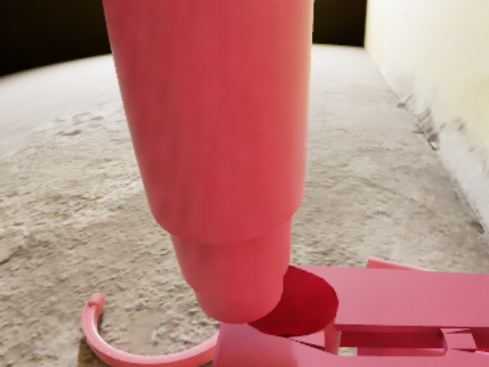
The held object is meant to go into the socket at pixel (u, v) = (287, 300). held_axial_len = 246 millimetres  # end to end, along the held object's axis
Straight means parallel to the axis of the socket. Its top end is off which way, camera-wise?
Toward the camera.
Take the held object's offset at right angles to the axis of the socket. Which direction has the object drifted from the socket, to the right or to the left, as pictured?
It has drifted to the left.
